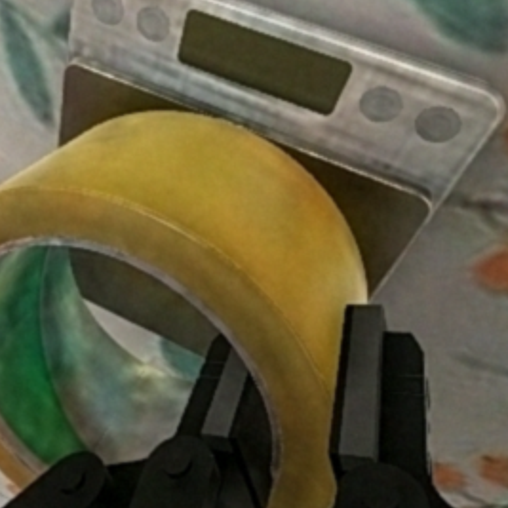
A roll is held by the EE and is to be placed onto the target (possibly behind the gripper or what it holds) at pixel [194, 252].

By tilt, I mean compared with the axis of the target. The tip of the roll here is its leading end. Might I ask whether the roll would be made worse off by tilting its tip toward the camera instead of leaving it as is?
No
